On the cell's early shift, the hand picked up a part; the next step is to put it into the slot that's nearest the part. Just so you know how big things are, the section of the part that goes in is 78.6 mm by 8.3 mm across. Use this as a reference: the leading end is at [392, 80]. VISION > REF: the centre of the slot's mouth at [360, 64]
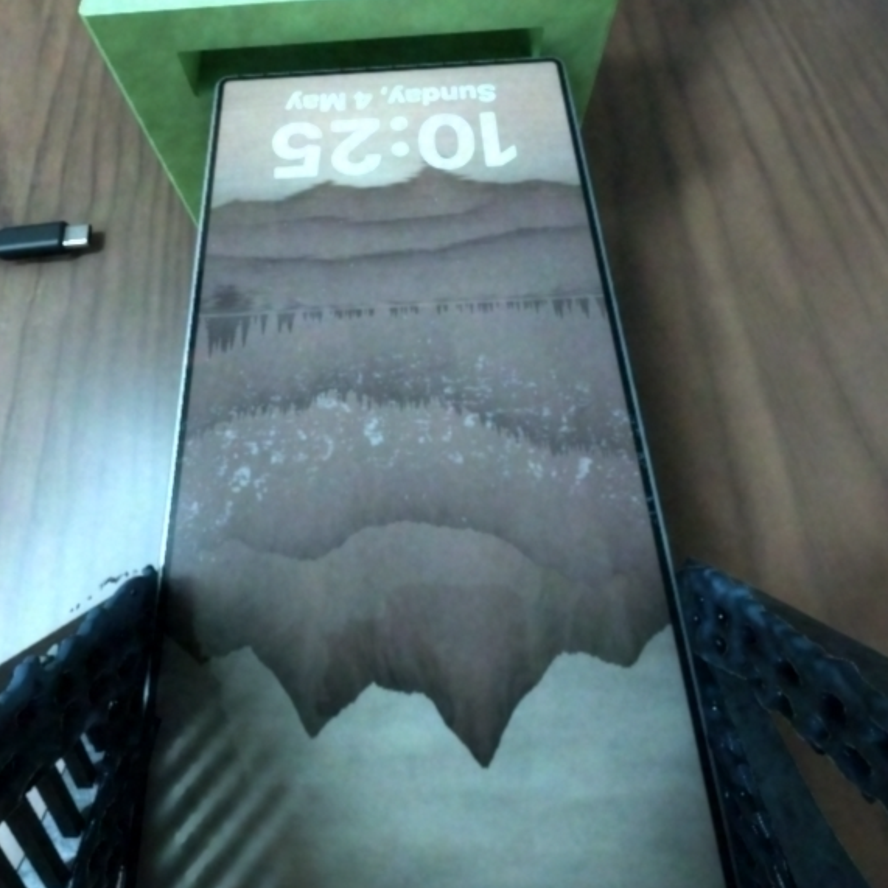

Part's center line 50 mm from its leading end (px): [397, 257]
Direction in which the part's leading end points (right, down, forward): [-0.02, -0.92, 0.38]
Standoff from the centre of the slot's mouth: 3.3 mm
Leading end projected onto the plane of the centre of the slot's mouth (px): [392, 69]
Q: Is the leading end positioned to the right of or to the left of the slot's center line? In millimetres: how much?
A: Right, 7.2 mm
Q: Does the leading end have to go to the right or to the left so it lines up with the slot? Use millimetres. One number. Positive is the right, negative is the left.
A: -7.2
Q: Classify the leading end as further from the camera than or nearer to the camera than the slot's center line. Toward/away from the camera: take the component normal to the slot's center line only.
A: Further
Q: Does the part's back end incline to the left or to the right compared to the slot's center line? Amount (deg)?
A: Left, 0.4 degrees
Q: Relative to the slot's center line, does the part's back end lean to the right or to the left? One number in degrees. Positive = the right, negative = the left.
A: -0.4
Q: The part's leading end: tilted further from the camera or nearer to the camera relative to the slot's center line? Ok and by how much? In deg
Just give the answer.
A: Further, 0.5 degrees
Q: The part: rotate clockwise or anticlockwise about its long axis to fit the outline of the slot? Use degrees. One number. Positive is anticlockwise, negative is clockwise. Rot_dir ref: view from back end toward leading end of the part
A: 0.8
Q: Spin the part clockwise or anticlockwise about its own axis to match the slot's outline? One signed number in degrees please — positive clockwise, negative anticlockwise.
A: -0.8
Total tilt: 0.6 degrees
